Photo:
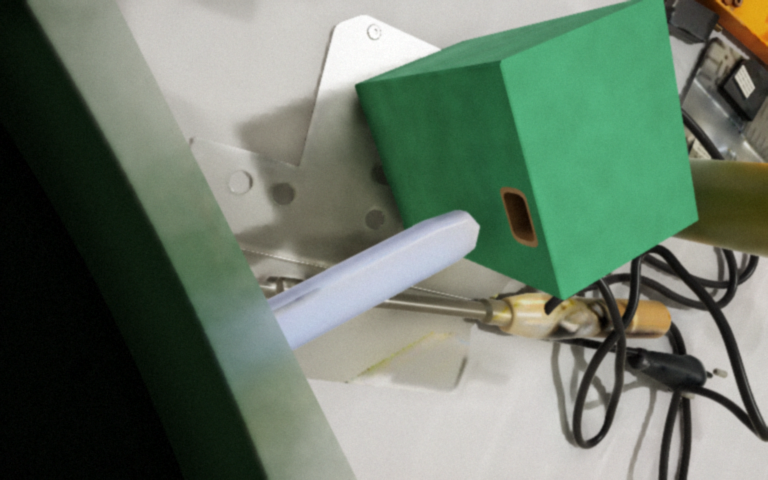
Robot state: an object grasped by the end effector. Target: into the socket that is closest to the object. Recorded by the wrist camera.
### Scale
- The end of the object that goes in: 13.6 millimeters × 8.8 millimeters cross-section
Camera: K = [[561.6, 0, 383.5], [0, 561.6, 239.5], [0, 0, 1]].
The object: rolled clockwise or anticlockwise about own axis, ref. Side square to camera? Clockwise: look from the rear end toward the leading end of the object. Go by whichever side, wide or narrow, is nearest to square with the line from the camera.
Clockwise

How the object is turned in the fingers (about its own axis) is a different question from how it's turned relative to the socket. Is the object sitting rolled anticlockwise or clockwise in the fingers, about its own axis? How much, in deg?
0°

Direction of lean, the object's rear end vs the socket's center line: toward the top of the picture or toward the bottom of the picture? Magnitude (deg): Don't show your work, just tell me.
Down, 1°

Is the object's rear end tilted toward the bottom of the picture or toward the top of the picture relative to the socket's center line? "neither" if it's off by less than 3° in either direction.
neither

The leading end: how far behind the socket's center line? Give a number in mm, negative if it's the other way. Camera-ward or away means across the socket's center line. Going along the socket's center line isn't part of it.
8.3

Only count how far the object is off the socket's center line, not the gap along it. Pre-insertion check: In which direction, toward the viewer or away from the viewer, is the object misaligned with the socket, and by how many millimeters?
Away from the viewer, 8.3 mm
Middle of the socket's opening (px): (518, 217)
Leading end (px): (474, 221)
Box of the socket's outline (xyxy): [503, 192, 534, 241]
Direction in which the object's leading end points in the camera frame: [0.85, -0.44, 0.28]
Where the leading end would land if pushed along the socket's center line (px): (498, 209)
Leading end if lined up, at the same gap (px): (493, 230)
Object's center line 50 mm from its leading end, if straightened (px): (314, 303)
